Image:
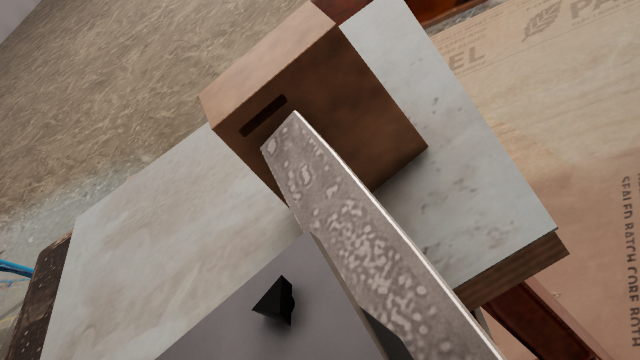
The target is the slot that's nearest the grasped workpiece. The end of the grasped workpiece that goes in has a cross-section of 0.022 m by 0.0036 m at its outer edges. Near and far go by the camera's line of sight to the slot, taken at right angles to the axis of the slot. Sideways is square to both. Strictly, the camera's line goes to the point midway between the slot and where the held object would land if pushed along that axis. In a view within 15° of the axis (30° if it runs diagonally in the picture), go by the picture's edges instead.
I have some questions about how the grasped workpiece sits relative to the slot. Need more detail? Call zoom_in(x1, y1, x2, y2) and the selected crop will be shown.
zoom_in(170, 0, 400, 230)
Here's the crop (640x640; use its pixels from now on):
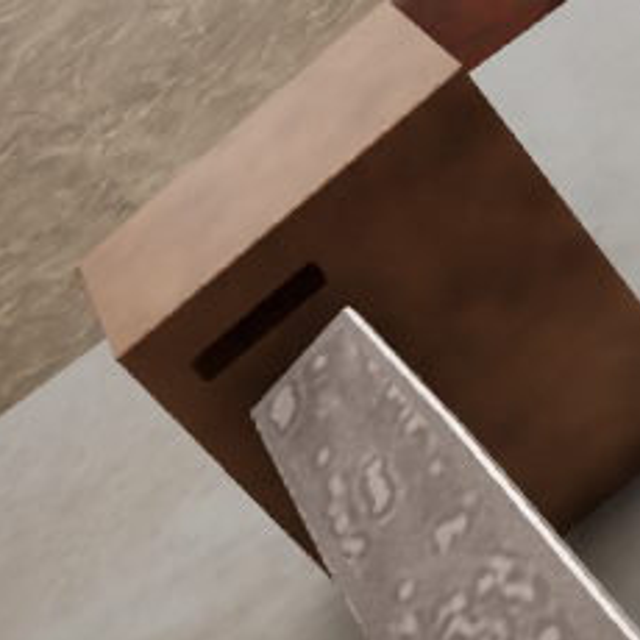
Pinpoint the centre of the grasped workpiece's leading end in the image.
[304, 365]
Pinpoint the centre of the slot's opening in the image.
[259, 322]
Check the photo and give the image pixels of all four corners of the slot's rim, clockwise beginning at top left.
[187, 363], [311, 259], [330, 280], [206, 384]
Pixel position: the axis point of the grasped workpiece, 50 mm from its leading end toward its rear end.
[468, 598]
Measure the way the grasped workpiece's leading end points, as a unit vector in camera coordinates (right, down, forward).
[-0.41, -0.57, 0.71]
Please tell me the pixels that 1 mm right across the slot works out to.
7.2
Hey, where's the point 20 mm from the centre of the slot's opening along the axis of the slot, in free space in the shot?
[290, 378]
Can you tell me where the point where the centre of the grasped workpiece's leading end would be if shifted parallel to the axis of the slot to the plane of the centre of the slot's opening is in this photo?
[273, 312]
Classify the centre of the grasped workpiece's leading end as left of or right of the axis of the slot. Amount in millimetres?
right, 2.4 mm
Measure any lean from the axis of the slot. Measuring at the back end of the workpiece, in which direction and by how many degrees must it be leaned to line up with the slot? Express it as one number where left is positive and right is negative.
+3°
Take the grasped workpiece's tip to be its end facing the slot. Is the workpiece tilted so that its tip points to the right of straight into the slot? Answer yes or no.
no
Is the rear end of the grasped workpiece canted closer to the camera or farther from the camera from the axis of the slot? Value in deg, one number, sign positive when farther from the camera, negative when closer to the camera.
13
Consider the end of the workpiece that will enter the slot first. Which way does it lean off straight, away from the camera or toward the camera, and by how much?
Toward the camera, 13°
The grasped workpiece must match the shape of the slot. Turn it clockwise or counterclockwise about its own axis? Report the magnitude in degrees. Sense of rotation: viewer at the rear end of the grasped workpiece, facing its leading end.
clockwise, 10°
